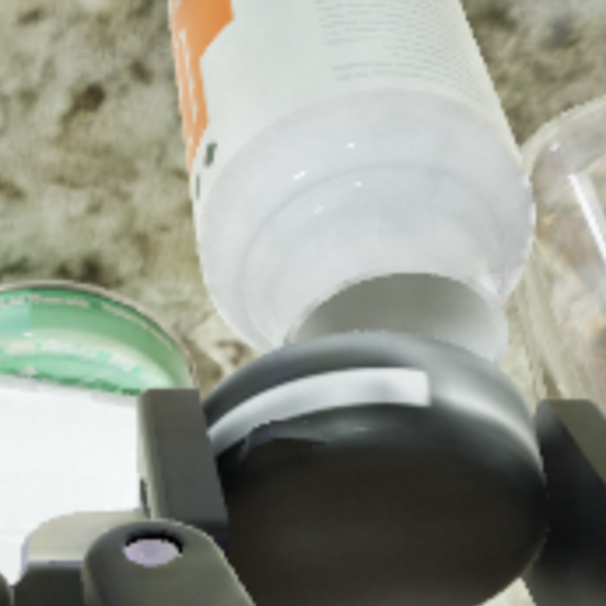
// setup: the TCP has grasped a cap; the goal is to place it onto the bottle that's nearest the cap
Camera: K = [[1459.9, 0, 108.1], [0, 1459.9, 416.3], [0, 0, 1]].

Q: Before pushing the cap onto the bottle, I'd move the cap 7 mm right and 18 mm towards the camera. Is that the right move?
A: Not yet. That move goes the wrong way. Tilt the cap's rear end 5 degrees right and 3 degrees towards the camera, pivoting on its leading end. Move the cap 7 mm right and 18 mm away from the camera. Then guide it straight on.
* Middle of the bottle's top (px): [393, 352]
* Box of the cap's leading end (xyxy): [184, 328, 531, 543]
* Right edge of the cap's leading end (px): [532, 417]
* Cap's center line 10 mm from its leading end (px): [362, 515]
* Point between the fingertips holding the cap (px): [352, 473]
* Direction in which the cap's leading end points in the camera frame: [0.03, -0.77, 0.64]
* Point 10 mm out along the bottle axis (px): [406, 403]
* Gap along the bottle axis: 31 mm
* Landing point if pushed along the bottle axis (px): [318, 271]
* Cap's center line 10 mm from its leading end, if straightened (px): [369, 510]
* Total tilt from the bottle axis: 6 degrees
